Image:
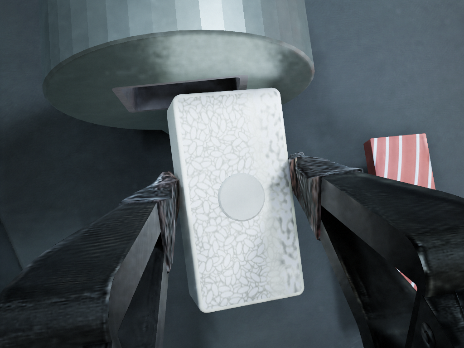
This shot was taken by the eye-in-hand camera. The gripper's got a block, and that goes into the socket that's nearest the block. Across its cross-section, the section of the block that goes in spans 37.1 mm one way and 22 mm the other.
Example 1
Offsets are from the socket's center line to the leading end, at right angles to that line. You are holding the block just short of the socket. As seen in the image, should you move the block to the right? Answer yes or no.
No

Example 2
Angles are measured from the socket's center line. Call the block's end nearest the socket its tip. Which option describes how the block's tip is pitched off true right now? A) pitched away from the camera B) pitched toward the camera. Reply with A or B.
B
